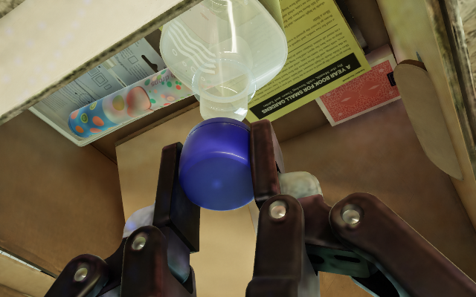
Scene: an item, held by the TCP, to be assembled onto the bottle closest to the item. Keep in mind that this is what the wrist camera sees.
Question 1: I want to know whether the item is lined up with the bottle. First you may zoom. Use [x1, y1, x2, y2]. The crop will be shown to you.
[90, 0, 340, 250]
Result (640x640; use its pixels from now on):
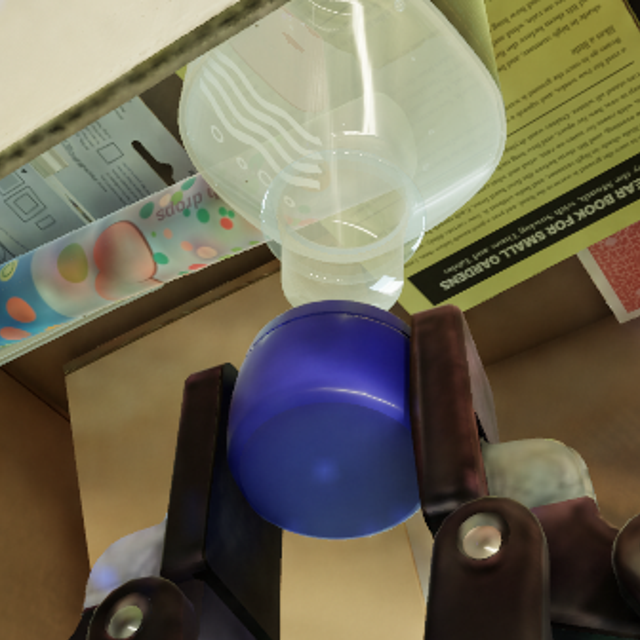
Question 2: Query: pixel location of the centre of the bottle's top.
(342, 282)
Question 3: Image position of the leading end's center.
(339, 374)
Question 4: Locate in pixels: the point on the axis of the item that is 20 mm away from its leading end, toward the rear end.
(334, 465)
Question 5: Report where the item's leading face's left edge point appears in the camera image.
(244, 371)
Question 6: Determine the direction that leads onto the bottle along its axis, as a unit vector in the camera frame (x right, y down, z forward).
[-0.02, -0.74, 0.68]
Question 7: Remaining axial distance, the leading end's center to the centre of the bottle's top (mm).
36.2 mm
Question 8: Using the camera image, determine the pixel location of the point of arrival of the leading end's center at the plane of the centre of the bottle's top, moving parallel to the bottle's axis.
(341, 224)
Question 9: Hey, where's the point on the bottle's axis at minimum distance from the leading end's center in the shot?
(340, 431)
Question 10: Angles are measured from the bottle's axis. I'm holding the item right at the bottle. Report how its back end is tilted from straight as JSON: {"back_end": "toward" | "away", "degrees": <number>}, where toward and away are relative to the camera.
{"back_end": "toward", "degrees": 8}
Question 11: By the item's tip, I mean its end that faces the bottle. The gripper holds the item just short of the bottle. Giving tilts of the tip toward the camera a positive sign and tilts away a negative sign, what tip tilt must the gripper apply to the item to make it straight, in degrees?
+8°
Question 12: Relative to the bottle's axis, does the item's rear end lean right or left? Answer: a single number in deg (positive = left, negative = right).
1
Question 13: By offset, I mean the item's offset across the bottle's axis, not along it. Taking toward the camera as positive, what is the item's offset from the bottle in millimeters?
13.7 mm
